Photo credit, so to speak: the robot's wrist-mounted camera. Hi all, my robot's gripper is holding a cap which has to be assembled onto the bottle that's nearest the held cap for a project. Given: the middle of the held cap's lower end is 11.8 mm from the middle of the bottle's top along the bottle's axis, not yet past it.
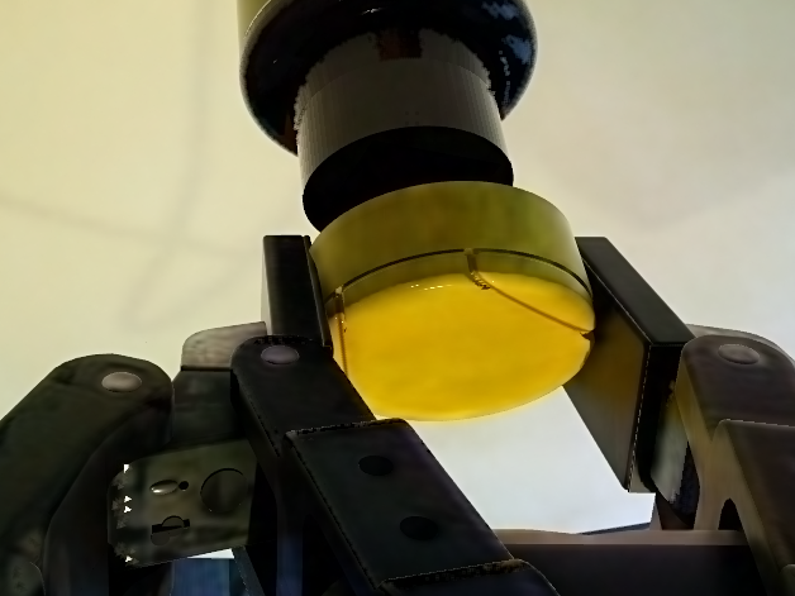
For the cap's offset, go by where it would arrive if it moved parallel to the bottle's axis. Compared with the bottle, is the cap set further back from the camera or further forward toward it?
Further back
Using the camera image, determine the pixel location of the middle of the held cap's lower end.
(437, 262)
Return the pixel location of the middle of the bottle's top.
(406, 193)
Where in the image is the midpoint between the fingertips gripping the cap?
(427, 293)
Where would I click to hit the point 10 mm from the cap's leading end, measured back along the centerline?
(446, 320)
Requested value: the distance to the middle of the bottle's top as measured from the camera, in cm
17.1 cm
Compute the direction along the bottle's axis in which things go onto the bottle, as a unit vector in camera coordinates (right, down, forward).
[-0.02, -0.81, 0.59]
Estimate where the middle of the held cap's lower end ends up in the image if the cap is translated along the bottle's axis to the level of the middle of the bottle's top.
(425, 198)
